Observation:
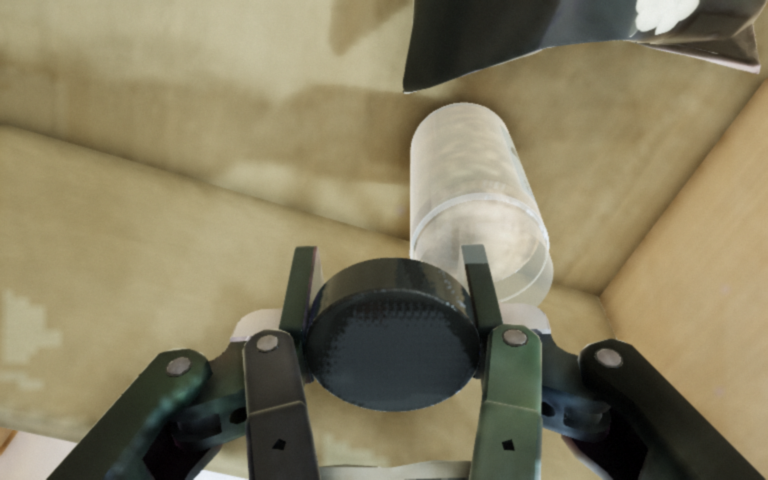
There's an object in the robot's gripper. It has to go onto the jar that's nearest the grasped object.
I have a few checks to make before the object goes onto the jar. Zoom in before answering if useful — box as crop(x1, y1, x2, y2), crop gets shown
crop(210, 30, 660, 480)
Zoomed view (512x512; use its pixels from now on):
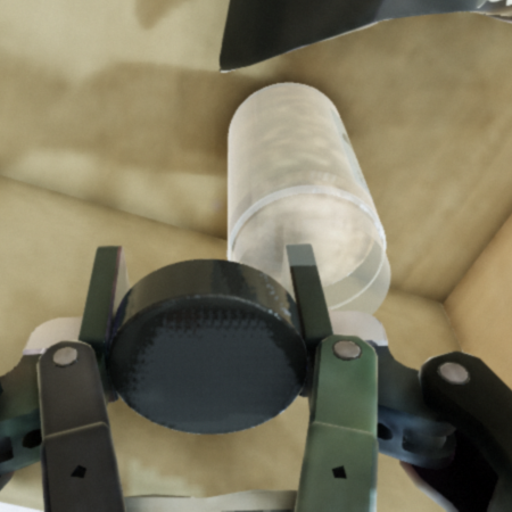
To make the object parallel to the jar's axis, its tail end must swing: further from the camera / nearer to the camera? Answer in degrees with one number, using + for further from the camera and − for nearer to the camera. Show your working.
Leading end at x=208, y=333
10 mm back along its center line: x=207, y=364
If it were straight, that would be at x=207, y=364
The difference has a component of 0.4 px nearer to the camera
At about 3.11 px/mm, that's 0.4 / 3.11 = 0.1 mm
Its tail end leans asin(0.1 / 10) = 1° that way, so its leading end points further from the camera
=> 1
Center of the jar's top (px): x=311, y=284
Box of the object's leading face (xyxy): [114, 258, 301, 395]
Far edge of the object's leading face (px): x=217, y=395
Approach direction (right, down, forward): [0.03, -0.58, 0.81]
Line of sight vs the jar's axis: 41°
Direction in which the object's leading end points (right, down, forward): [0.02, -0.57, 0.82]
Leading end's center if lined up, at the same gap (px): x=318, y=323
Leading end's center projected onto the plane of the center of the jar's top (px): x=208, y=294
